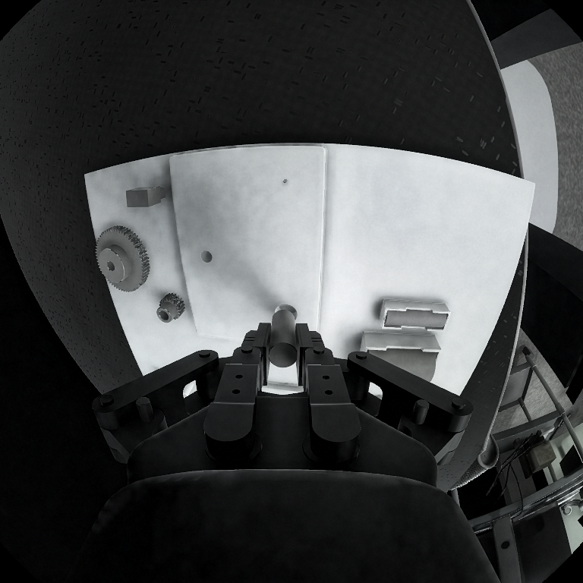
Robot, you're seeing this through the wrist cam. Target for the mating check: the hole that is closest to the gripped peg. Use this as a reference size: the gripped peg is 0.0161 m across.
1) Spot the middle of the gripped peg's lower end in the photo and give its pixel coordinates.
(283, 319)
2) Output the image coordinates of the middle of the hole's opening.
(286, 313)
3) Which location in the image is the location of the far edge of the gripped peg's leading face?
(280, 329)
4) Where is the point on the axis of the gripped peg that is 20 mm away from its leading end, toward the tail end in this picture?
(283, 332)
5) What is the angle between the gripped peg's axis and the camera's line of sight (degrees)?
23
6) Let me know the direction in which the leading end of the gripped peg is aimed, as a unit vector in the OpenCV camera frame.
[-0.02, -0.30, 0.95]
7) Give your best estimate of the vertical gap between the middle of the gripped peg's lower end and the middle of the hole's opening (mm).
12.0
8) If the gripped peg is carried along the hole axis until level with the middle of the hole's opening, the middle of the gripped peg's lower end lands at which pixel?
(286, 310)
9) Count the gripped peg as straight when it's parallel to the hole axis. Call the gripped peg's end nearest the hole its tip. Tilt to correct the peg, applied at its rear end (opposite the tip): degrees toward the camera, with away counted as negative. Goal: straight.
-13°
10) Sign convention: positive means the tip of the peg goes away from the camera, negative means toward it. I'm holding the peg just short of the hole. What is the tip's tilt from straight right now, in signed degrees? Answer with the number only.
13
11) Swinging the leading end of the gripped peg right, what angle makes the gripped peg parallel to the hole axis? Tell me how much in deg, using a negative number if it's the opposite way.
6
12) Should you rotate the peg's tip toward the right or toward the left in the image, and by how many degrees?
Toward the right, 6°
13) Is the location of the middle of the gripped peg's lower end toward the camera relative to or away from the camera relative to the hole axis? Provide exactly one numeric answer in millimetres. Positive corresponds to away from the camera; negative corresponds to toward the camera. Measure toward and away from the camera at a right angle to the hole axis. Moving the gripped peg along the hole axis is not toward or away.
-2.7
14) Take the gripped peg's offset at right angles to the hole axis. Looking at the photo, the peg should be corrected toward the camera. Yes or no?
No
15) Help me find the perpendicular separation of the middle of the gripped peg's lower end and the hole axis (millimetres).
2.8
